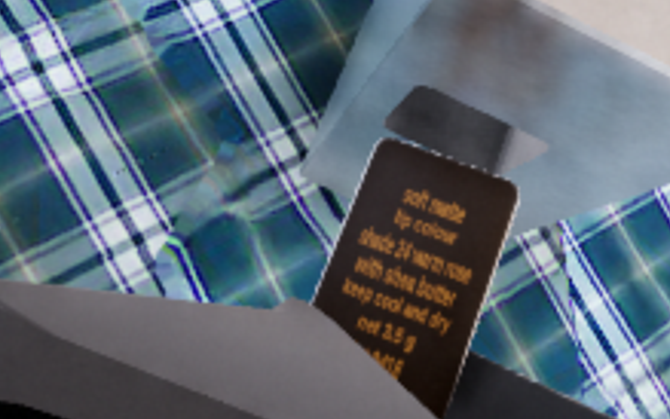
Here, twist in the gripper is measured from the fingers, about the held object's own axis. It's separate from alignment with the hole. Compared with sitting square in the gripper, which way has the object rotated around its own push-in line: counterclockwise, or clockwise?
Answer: It has rotated counterclockwise, by 15 degrees.
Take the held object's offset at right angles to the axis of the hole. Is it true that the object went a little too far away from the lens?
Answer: No
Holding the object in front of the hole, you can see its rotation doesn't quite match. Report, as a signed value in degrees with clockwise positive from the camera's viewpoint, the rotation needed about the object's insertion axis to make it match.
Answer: +14 degrees
